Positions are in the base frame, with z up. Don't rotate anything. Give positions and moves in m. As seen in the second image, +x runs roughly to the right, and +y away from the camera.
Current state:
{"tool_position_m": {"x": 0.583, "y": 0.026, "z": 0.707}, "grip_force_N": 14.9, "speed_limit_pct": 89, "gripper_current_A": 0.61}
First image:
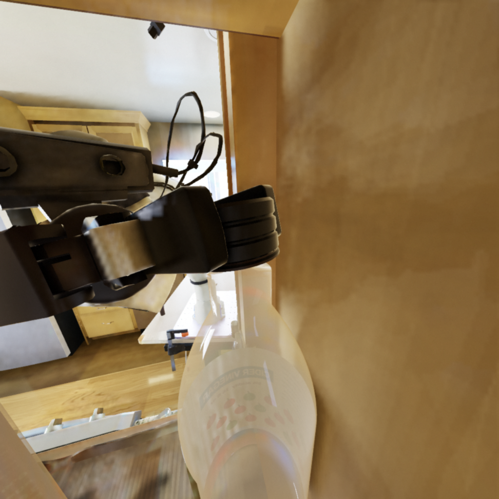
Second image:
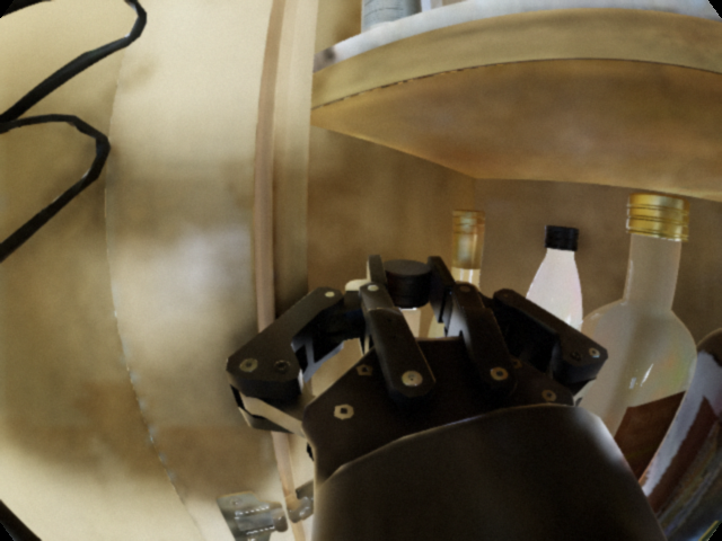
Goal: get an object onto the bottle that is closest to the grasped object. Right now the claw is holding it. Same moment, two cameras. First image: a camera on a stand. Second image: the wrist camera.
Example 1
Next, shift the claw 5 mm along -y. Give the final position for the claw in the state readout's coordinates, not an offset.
{"x": 0.583, "y": 0.021, "z": 0.707}

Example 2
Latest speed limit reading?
89%
